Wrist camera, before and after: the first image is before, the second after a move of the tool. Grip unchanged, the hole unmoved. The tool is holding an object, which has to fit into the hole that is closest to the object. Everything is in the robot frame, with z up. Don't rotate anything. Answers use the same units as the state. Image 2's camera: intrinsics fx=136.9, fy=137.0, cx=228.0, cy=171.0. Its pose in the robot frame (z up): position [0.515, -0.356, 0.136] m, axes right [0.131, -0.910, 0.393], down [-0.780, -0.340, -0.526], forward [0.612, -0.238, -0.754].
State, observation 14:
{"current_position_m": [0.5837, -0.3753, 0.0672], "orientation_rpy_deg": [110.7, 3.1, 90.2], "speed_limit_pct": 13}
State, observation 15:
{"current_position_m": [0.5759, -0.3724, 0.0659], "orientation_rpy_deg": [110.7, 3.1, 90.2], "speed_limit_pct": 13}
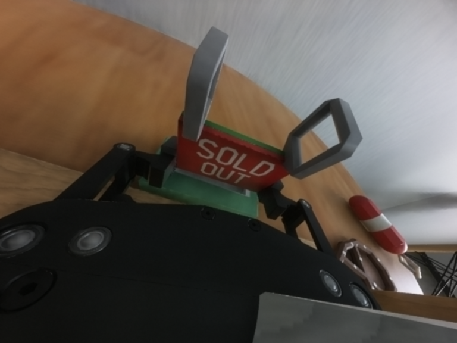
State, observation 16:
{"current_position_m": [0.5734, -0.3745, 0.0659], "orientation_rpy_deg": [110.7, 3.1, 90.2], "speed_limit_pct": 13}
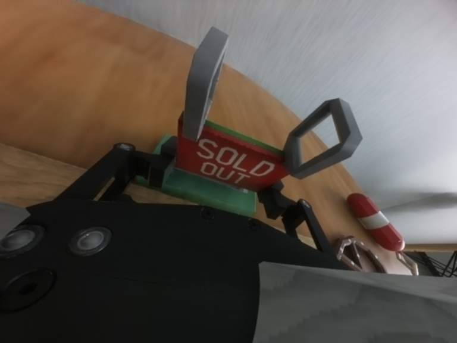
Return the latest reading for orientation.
[110.7, 3.1, 90.2]

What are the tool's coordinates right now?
[0.5734, -0.3745, 0.0659]
